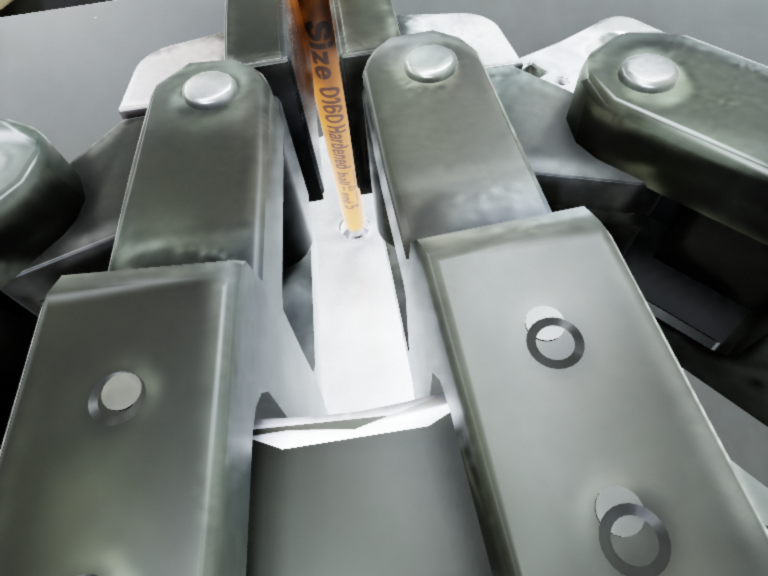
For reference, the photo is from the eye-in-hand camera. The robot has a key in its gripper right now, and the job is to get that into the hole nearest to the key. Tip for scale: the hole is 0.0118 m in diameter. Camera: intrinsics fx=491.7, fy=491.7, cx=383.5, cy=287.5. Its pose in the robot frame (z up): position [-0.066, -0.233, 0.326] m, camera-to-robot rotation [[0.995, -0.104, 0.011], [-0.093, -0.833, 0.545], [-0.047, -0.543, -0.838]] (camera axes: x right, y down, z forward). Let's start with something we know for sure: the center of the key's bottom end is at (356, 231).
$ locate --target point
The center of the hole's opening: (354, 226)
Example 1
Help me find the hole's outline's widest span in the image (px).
29
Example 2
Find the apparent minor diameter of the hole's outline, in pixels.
22
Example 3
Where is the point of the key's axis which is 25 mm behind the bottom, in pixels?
(352, 208)
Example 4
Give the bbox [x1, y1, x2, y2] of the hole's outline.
[340, 215, 368, 237]
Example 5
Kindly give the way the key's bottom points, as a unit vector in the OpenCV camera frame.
[0.00, 0.21, 0.98]
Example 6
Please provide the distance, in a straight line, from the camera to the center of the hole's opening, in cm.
20.4 cm
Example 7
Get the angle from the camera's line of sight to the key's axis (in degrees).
19
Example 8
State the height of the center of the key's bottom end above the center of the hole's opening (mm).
5.6
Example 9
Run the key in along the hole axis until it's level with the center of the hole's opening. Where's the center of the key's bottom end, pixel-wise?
(357, 240)
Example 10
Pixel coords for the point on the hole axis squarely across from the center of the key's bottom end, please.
(353, 217)
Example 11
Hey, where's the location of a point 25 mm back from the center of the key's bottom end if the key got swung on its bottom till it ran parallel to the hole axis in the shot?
(349, 185)
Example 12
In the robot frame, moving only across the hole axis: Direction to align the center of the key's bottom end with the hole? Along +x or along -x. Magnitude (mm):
0.8 mm -x
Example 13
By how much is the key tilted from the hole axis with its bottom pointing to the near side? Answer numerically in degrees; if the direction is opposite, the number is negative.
-21
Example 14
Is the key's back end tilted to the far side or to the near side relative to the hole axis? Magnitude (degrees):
21° to the near side
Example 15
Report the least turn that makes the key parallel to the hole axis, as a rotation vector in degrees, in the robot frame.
[-21, 0, 0]
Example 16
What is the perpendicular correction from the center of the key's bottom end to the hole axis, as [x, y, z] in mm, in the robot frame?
[-0.8, 7.4, 0.0]
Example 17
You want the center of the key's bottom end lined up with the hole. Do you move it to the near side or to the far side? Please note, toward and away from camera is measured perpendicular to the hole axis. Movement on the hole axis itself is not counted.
far side
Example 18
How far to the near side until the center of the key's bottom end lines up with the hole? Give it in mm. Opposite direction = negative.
-7.4
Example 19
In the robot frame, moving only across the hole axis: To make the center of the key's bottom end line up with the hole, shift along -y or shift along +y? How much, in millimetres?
7.4 mm +y
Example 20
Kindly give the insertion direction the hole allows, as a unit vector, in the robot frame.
[0.00, 0.00, -1.00]
